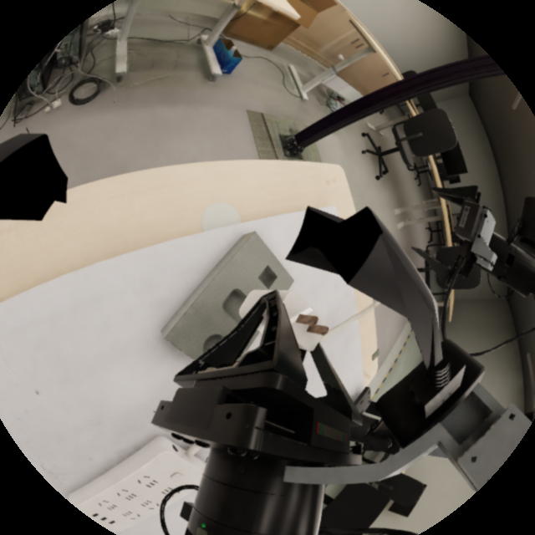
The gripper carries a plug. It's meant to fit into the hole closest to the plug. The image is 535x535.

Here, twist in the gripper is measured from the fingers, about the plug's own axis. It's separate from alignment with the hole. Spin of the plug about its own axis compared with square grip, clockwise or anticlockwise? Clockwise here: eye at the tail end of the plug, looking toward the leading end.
Anticlockwise
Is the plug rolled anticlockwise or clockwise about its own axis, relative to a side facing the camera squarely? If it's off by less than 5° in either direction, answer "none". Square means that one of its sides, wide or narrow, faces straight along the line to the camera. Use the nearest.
Clockwise
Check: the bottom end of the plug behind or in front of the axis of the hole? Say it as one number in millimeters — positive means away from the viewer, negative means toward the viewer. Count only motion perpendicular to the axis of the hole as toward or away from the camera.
-7.8
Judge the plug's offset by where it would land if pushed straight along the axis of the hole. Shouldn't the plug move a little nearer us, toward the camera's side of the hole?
No
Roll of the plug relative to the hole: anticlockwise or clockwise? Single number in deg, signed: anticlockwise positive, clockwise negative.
5
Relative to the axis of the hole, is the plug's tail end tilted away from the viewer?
No
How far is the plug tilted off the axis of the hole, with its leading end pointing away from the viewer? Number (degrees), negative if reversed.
3
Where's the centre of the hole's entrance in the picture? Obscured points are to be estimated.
(243, 310)
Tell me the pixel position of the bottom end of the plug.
(263, 315)
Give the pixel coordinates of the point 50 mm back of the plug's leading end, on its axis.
(304, 323)
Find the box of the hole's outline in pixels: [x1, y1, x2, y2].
[219, 285, 264, 334]
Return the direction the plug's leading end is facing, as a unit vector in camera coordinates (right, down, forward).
[-0.57, 0.07, 0.81]
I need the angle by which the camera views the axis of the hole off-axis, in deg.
32°
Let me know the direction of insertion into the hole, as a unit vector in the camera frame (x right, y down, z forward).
[-0.60, 0.04, 0.80]
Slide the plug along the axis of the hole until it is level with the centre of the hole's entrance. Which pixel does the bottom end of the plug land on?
(237, 309)
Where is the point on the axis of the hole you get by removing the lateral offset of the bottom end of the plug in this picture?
(269, 317)
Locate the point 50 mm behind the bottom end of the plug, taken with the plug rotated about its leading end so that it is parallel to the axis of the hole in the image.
(306, 325)
